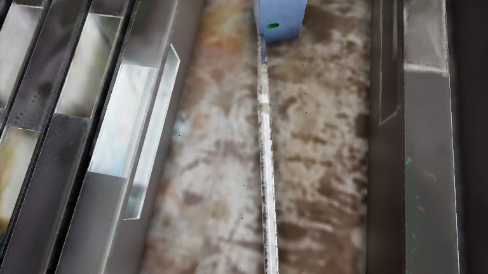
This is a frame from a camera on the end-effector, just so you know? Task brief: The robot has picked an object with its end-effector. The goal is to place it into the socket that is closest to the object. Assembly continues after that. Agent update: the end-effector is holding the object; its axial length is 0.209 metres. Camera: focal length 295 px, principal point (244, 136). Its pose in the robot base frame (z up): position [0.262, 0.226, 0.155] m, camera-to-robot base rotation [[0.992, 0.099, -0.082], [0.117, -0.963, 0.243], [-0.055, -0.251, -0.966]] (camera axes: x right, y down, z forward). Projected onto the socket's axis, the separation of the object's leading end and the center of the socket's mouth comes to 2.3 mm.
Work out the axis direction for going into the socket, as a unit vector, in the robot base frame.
[-0.25, 0.97, 0.00]

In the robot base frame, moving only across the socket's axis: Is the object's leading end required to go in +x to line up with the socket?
yes

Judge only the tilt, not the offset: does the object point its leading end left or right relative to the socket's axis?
right

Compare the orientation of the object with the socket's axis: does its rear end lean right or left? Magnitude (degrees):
6° left

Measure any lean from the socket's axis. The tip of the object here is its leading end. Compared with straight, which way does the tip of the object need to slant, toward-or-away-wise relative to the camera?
Toward the camera

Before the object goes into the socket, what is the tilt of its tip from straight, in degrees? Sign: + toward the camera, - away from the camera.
-6°

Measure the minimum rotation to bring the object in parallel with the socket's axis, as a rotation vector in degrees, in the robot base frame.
[5, 1, 6]

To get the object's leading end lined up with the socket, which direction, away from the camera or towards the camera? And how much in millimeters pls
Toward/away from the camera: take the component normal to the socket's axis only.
1 mm towards

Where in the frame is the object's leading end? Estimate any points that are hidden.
(261, 33)

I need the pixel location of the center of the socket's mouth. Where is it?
(273, 25)

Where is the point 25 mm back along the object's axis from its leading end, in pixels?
(262, 73)

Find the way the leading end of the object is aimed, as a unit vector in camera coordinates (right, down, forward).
[-0.02, -0.94, 0.34]

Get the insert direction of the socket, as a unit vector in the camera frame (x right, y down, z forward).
[-0.13, -0.96, 0.26]

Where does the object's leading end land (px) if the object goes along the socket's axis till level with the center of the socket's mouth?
(260, 29)

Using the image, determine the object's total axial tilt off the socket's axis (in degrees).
8
